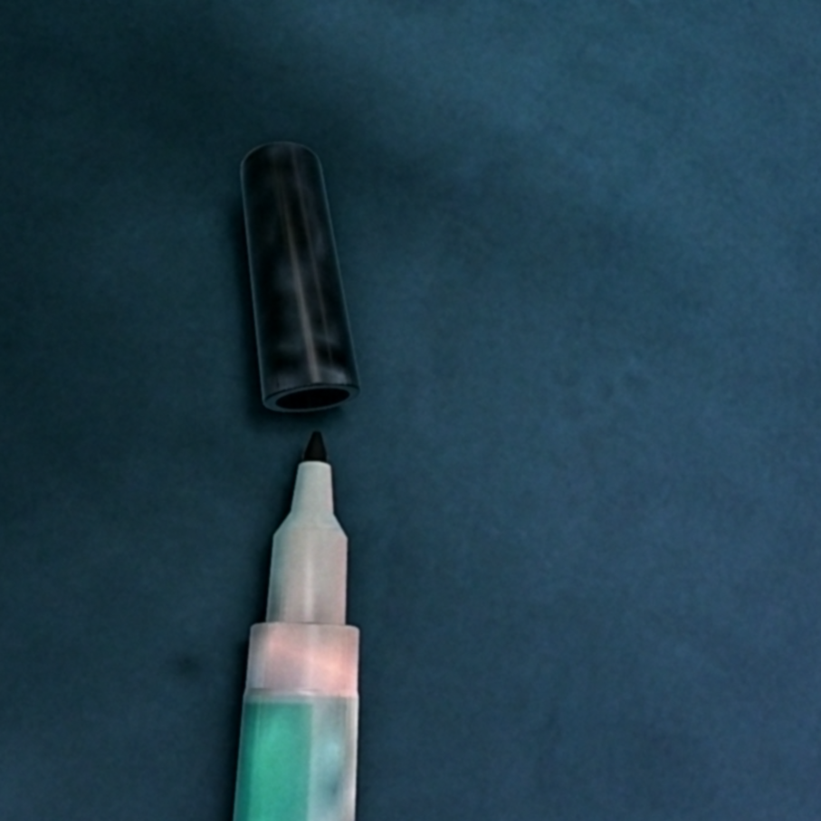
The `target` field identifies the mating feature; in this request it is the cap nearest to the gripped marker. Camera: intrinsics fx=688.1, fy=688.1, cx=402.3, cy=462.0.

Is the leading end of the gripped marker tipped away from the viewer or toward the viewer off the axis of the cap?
away

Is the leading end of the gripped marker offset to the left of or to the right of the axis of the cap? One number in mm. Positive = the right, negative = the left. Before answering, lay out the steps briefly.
Leading end at (316, 432), cap at (313, 399)
Gap along the axis ≈ 5.3 mm
Pushed straight in, it lands at (312, 402)
Its miss has a component of 1.0 px to the left
Scale that way ≈ 5.99 px/mm
Offset = 1.0 / 5.99 = 0.2 mm
So: -0.2

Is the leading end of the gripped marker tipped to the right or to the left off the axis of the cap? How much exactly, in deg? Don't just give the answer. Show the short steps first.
Leading end at (316, 432)
50 mm back along its center line: (298, 754)
If it were straight, that would be at (359, 741)
The difference has a component of 60.1 px to the left
At about 6.71 px/mm, that's 60.1 / 6.71 = 9.0 mm
Its back end leans asin(9.0 / 50) = 10° that way, so its leading end points to the right
So: right, 10°

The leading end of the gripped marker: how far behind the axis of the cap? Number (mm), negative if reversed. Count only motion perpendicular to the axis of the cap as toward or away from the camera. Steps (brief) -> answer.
Leading end at (316, 432), cap at (313, 399)
Gap along the axis ≈ 5.3 mm
Pushed straight in, it lands at (312, 402)
Its miss has a component of 3.5 px away from the viewer
Scale that way ≈ 1.54 px/mm
Offset = 3.5 / 1.54 = 2.3 mm
So: 2.3

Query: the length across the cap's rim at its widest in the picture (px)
75 px

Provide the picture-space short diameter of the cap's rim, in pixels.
20 px

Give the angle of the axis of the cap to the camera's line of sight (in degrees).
75°

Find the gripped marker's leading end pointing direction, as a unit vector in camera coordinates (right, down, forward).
[0.01, -0.94, 0.33]

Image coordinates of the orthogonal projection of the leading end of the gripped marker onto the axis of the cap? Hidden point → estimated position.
(317, 429)
